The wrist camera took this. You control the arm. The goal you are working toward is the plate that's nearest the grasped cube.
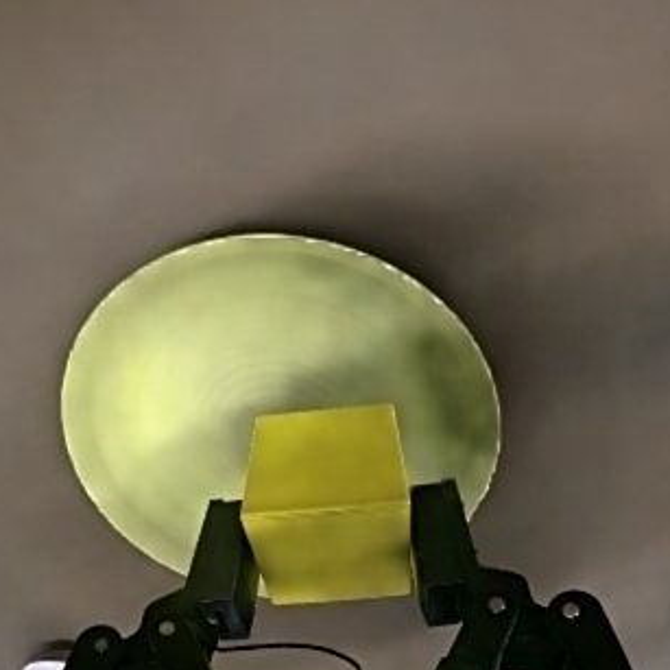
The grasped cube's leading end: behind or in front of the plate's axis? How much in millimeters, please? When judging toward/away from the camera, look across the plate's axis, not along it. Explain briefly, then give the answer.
Leading end at (331, 459), plate at (273, 463)
Gap along the axis ≈ 7.0 mm
Pushed straight in, it lands at (331, 448)
Its miss has a component of 20.8 px toward the viewer
Scale that way ≈ 1.95 px/mm
Offset = 20.8 / 1.95 = 10.7 mm
So: in front, 10.7 mm
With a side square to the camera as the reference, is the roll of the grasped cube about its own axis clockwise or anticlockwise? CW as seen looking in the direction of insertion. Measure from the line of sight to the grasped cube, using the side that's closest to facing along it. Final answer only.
anticlockwise
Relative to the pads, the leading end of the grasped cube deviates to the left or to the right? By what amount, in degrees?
0 degrees
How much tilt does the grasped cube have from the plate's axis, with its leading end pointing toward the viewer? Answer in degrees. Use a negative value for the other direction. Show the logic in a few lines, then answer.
If it were straight, the grasped cube would be seen about 39° from end-on
It's seen about 42° from end-on
Its back end leans 42 - 39 = 3° away from the viewer, so its leading end points toward the viewer
So: 3
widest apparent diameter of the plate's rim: 432 px
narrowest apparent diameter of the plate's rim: 351 px
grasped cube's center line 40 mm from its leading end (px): (332, 540)
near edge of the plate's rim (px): (286, 240)
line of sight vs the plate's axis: 40 degrees
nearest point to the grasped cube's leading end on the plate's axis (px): (271, 475)
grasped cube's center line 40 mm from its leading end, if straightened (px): (330, 536)
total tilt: 3 degrees
